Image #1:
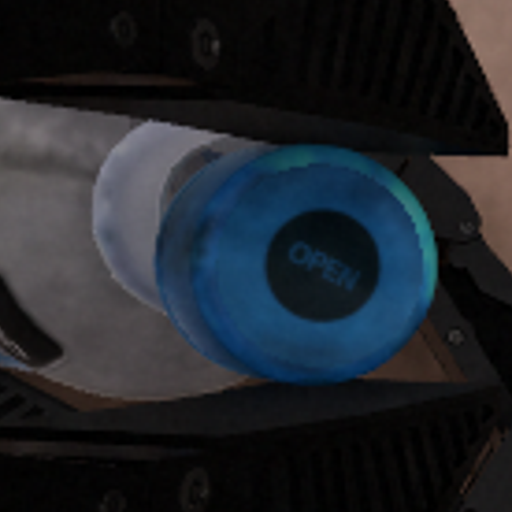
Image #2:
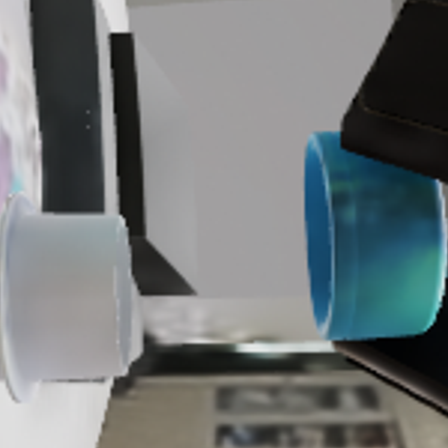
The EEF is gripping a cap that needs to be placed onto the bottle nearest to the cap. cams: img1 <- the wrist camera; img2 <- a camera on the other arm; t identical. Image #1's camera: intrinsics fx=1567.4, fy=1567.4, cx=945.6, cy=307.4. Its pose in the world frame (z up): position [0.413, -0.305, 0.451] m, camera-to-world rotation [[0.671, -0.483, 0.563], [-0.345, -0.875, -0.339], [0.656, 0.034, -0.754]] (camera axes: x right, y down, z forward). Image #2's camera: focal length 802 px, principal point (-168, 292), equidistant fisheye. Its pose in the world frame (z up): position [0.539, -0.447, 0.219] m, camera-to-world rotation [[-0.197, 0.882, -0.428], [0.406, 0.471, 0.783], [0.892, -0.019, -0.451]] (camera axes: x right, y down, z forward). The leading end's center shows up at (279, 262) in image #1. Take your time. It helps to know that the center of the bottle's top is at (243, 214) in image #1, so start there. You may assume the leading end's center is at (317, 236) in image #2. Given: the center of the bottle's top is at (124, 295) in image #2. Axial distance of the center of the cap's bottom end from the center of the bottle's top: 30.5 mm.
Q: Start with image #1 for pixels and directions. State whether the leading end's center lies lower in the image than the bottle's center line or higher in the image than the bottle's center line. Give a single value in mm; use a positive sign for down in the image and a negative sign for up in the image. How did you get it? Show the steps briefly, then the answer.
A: Leading end at (279, 262), bottle at (243, 214)
Gap along the axis ≈ 30.5 mm
Pushed straight on, it lands at (210, 259)
Its miss has a component of 45.0 px down in the image
Scale that way ≈ 6.76 px/mm
Offset = 45.0 / 6.76 = 6.7 mm
Answer: 6.7
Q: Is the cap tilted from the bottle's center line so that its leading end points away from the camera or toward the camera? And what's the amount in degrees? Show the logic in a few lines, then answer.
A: Leading end at (279, 262)
10 mm back along its center line: (305, 264)
If it were straight, that would be at (306, 263)
The difference has a component of 0.9 px toward the camera
At about 8.01 px/mm, that's 0.9 / 8.01 = 0.1 mm
Its back end leans asin(0.1 / 10) = 1° that way, so its leading end points away from the camera
Answer: away, 1 degree
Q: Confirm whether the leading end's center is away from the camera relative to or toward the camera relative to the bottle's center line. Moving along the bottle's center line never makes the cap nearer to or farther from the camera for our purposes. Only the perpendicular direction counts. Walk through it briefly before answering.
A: Image #1: leading end at (279, 262), bottle at (243, 214)
Image #2: leading end at (317, 236), bottle at (124, 295)
Let g be the gap along the axis, d the offset away from image #1's camera, and s the offset downward in image #1
s ≈ 6.7 mm
In image #1 it looks 4.0 mm out along the axis: 0.29 g + 0.96 d - 0.04 s = 4.0
In image #2 it looks 30.4 mm out along the axis: 0.99 g - 0.09 d - 0.06 s = 30.4
Solving: g = 30.7 mm, d = -4.8 mm
Answer: toward
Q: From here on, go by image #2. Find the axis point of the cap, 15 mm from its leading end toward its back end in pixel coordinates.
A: (409, 232)
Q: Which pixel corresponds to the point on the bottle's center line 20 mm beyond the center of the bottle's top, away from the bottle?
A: (252, 293)
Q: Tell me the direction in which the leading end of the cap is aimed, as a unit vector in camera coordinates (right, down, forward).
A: [-0.89, 0.04, 0.45]
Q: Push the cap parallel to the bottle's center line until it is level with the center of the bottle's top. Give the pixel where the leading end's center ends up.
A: (123, 242)
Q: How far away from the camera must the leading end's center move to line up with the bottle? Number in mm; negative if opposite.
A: -0.4
